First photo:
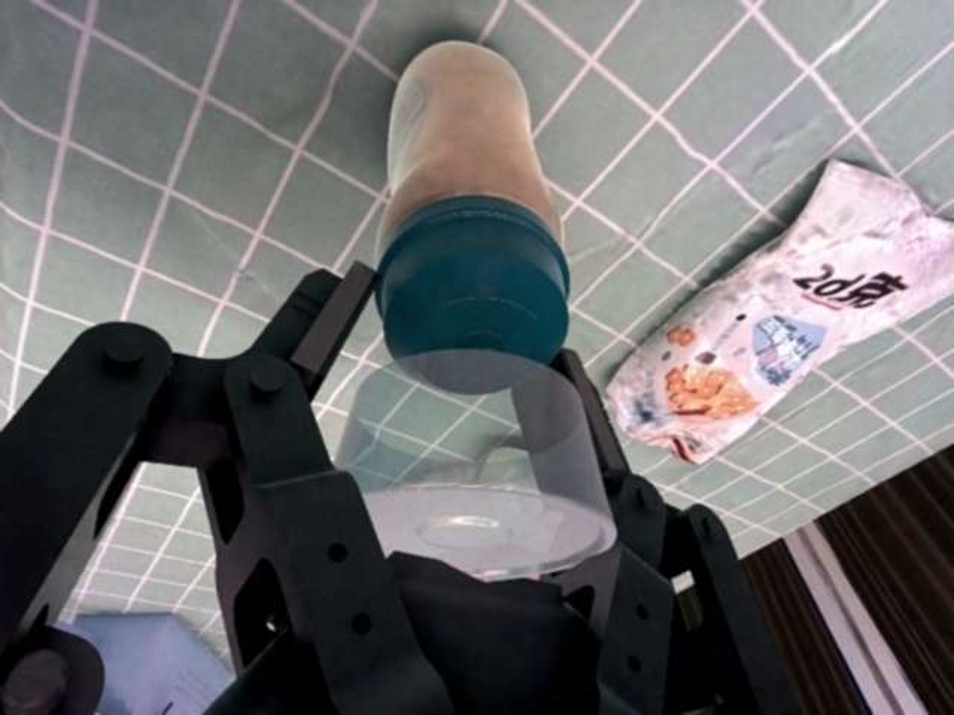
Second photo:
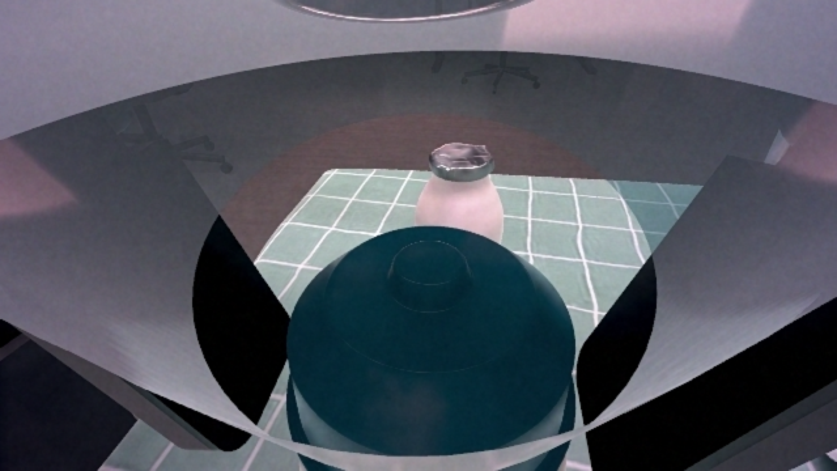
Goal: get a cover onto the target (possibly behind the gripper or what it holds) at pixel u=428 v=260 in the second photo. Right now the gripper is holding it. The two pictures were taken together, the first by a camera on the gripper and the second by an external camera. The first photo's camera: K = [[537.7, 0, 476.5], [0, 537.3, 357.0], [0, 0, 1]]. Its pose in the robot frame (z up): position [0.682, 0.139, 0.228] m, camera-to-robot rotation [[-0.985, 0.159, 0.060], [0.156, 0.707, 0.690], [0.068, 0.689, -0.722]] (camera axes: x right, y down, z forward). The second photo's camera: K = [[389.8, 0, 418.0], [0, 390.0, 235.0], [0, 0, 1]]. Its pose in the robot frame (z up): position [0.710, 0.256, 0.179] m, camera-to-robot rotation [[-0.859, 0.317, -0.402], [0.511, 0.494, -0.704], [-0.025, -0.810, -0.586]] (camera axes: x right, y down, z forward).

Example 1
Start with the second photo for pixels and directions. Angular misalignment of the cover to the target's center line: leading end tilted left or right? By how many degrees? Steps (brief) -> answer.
Leading end at [421, 229]
20 mm back along its center line: [413, 40]
If it were straight, that would be at [415, 25]
The difference has a component of 2.0 px left
At about 13.11 px/mm, that's 2.0 / 13.11 = 0.2 mm
Its tail end leans asin(0.2 / 20) = 1° that way, so its leading end points right
=> 1 degree right
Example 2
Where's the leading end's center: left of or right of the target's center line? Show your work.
Leading end at [421, 229], target at [428, 260]
Gap along the axis ≈ 9.7 mm
Pushed straight on, it lands at [422, 292]
Its miss has a component of 6.4 px left
Scale that way ≈ 7.61 px/mm
Offset = 6.4 / 7.61 = 0.8 mm
=> left
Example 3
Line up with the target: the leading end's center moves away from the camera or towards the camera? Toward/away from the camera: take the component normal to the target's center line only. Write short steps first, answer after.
The second photo: leading end at [421, 229], target at [428, 260]
The first photo: leading end at [468, 415], target at [480, 364]
Let g be the gap along the axis, d the offset away from the second photo's camera, and s the offset to the right in the second photo
s ≈ -0.8 mm
In the second photo it looks 3.4 mm out along the axis: 0.77 g + 0.64 d + 0.01 s = 3.4
In the first photo it looks 10.6 mm out along the axis: 0.7 g - 0.64 d + 0.32 s = 10.6
Solving: g = 9.7 mm, d = -6.3 mm
=> away
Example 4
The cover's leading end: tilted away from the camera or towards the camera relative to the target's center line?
away
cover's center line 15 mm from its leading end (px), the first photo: [466, 483]
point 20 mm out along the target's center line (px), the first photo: [487, 437]
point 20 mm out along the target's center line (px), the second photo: [426, 117]
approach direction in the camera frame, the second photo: [0.02, 0.81, 0.59]
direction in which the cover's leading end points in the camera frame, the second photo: [0.03, 0.67, 0.74]
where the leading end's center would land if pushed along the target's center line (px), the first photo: [465, 382]
